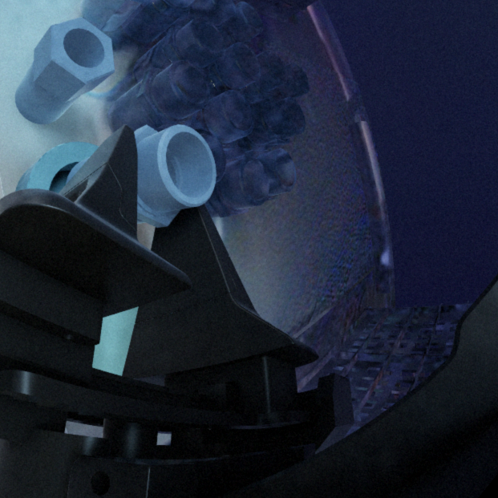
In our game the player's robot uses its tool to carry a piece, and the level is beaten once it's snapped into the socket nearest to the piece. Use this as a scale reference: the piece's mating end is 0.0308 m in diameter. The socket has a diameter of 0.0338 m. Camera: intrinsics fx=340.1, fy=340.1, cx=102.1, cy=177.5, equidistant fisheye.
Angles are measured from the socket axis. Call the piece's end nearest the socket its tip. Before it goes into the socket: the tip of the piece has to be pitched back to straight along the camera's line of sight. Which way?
Away from the lens

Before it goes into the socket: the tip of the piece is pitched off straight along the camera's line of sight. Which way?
Toward the lens

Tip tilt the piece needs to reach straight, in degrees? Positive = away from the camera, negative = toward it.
+4°

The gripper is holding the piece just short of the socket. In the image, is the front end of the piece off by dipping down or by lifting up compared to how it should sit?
up

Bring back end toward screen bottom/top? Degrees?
Toward screen top, 2°

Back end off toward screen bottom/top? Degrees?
Toward screen bottom, 2°

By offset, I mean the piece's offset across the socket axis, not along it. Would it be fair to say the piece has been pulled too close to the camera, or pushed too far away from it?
pushed

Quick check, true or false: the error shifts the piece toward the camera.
False
